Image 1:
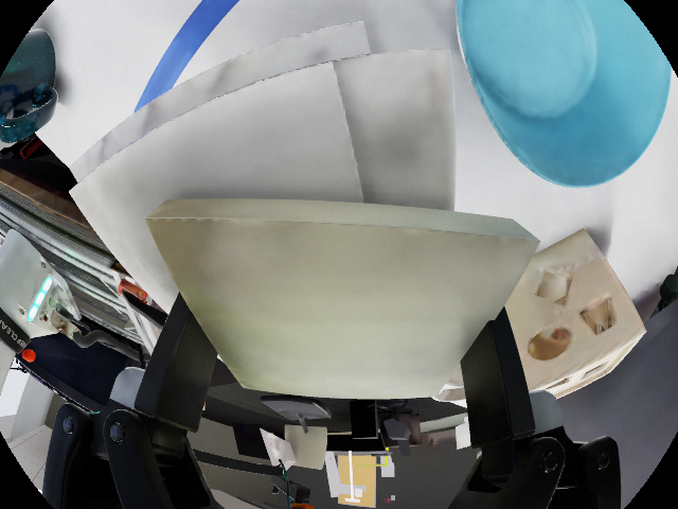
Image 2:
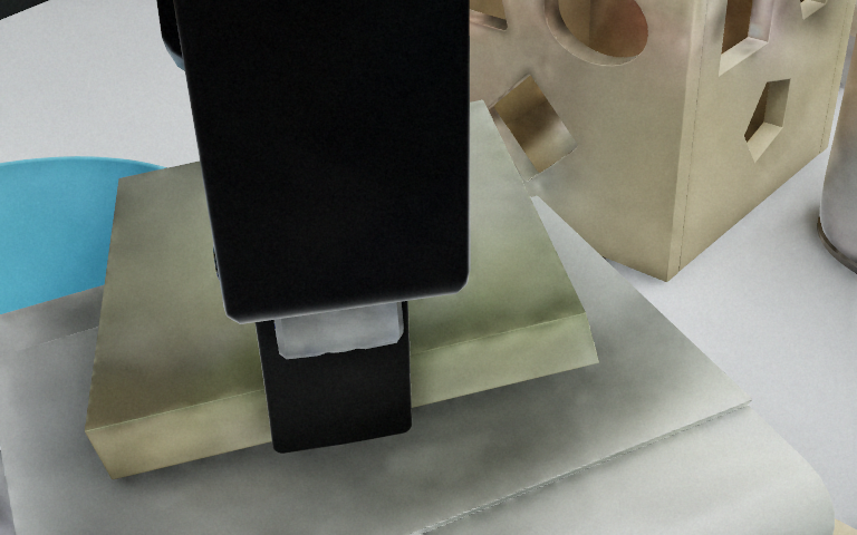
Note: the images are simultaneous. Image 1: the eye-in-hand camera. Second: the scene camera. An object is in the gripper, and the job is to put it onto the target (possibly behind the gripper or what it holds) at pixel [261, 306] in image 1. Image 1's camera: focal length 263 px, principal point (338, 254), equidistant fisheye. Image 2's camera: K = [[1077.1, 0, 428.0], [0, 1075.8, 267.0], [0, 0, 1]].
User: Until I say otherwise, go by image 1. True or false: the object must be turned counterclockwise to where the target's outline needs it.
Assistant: True
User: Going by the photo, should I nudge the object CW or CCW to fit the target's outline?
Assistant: Nudge it 13° CCW.
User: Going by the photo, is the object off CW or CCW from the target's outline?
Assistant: It's off 13° CW.
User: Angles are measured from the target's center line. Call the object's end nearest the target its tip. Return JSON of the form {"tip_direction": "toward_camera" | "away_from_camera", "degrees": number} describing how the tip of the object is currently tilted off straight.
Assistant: {"tip_direction": "away_from_camera", "degrees": 5}
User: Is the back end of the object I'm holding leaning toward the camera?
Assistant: Yes.
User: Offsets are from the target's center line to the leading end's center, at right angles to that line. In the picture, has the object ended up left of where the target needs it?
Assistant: No
